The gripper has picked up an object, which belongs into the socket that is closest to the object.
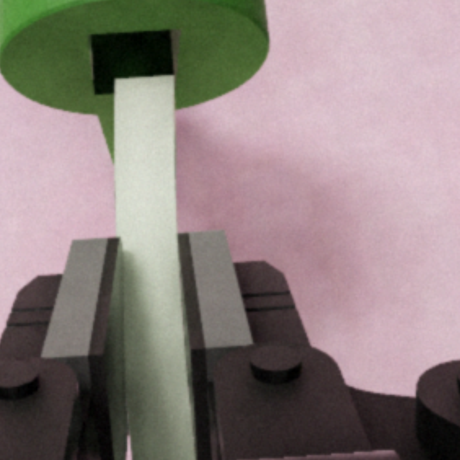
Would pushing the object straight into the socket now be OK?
No. Tilt the object's tail end 18 deg farther from the camera, pivoting on its leading end. Roll it 2 deg clockwise, as seen from its tail end. Then slide it straight in.
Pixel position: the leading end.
(146, 114)
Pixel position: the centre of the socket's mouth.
(134, 64)
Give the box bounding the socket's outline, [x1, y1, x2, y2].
[87, 29, 180, 94]
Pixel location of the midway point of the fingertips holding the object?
(154, 318)
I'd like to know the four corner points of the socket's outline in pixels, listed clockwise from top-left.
(87, 34), (180, 29), (175, 90), (94, 94)
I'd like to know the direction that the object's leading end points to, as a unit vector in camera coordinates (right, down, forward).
[-0.05, -0.83, 0.55]
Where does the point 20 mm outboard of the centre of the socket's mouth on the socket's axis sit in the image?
(142, 173)
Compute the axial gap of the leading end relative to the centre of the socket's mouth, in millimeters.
9 mm
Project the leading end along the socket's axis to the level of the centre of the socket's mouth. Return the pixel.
(143, 67)
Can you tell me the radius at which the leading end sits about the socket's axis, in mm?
2 mm
